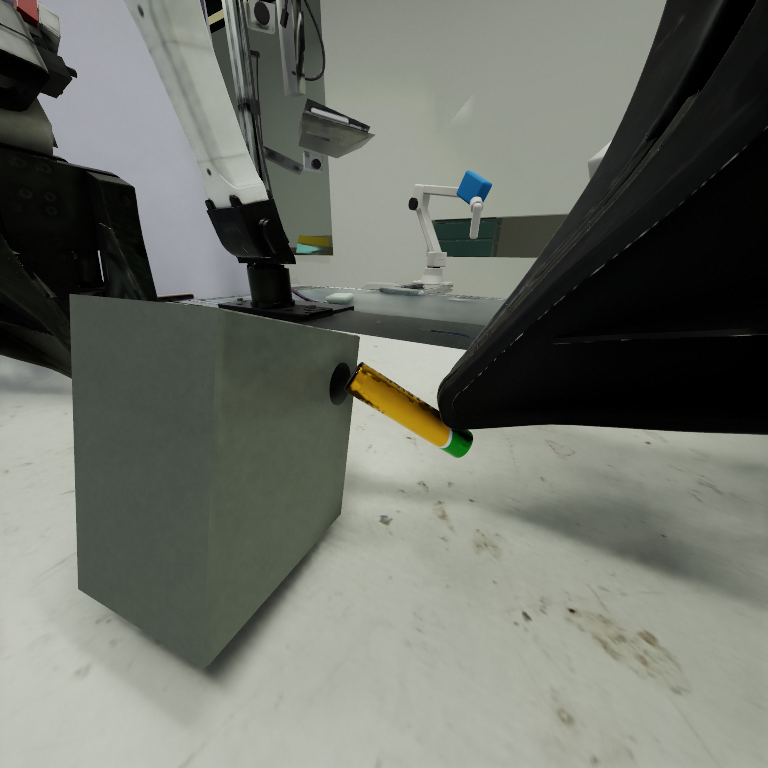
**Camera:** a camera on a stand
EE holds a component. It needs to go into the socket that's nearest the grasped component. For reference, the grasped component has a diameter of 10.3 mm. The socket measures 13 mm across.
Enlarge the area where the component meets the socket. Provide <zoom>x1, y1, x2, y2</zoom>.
<zoom>280, 310, 440, 470</zoom>
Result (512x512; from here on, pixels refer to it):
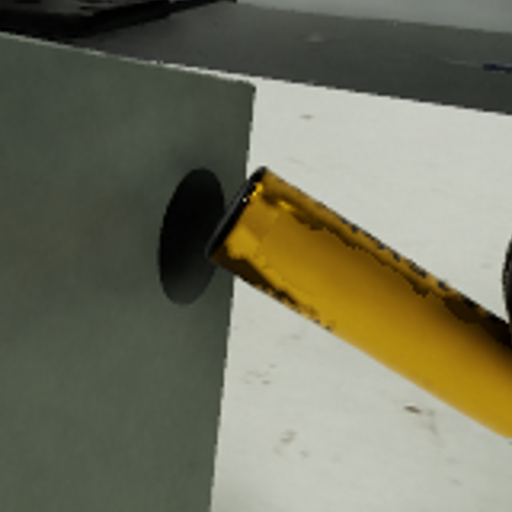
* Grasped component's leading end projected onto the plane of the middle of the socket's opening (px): [204, 205]
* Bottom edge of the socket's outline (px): [182, 306]
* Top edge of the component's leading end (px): [259, 163]
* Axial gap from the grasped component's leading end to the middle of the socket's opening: 2.7 mm

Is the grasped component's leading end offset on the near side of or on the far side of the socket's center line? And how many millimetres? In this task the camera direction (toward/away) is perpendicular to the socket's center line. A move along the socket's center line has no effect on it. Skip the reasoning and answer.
Far side, 0.9 mm
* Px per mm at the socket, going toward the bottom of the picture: 10.8
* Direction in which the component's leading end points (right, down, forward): [-0.83, -0.53, -0.19]
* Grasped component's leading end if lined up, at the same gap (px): [221, 241]
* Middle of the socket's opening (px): [194, 237]

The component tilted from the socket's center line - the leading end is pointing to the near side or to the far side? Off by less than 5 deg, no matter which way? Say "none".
Near side

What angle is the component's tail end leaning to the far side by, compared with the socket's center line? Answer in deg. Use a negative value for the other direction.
30
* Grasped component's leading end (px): [230, 209]
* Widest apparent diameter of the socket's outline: 140 px
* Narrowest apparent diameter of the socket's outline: 63 px
